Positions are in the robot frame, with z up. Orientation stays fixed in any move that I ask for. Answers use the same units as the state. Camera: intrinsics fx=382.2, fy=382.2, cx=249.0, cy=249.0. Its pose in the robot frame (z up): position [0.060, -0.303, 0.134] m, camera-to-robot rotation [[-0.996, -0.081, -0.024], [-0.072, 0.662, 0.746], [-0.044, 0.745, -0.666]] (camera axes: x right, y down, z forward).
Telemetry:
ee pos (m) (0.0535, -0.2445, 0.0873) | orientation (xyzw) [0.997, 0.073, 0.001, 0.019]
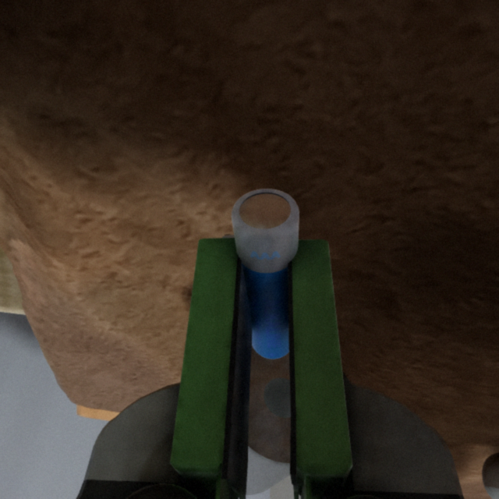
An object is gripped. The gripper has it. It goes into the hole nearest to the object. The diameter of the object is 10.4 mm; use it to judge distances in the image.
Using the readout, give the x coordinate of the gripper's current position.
0.0535 m
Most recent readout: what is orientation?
[0.997, 0.073, 0.001, 0.019]
